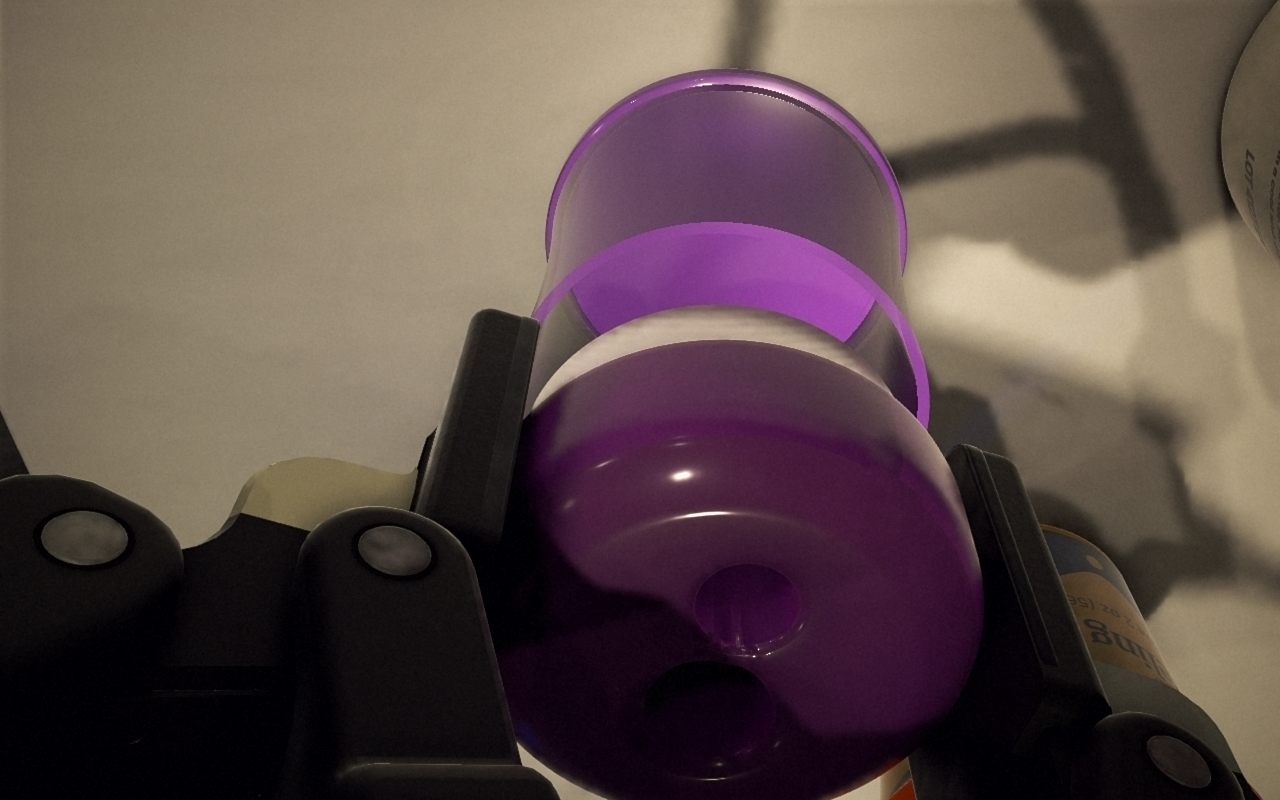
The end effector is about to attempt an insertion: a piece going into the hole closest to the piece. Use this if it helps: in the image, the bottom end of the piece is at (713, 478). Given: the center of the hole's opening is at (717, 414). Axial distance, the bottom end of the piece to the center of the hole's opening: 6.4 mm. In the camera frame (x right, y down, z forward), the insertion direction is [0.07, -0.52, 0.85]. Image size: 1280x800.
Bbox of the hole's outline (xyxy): [521, 233, 917, 569]
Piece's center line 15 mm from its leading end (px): (717, 572)
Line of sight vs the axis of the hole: 32°
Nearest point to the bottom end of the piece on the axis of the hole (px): (715, 448)
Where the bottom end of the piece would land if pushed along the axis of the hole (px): (715, 444)
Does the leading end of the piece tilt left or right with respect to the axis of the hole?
Left
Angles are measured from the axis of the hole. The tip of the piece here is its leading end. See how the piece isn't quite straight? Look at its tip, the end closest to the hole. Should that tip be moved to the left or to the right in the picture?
Right
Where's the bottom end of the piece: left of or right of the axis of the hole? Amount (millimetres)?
0 mm
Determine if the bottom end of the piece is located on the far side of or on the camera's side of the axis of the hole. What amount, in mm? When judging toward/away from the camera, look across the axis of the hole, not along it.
4 mm to the far side
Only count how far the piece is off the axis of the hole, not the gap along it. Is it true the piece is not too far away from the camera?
No
